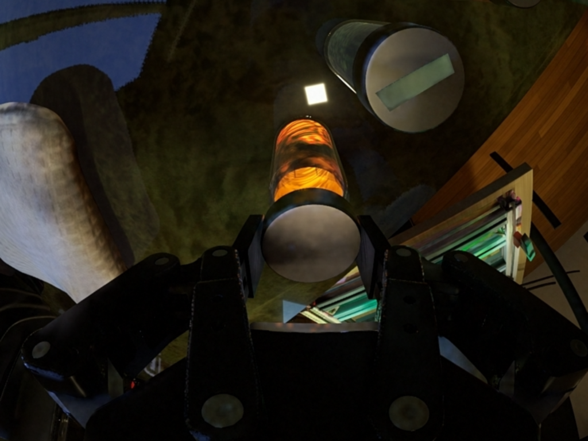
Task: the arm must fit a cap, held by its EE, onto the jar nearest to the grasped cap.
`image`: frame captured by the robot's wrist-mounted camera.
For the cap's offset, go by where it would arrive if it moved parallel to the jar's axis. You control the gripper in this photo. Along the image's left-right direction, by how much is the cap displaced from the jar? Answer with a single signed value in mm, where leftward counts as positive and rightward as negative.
+1.2 mm
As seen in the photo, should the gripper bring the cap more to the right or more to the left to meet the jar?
It should bring it more to the right.
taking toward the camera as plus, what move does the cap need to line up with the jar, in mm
+4.6 mm
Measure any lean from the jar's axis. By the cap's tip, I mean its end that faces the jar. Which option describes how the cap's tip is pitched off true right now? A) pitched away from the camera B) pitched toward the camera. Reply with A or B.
A
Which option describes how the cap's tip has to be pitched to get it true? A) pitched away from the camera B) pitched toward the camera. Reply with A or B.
B
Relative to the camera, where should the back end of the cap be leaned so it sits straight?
Away from the camera
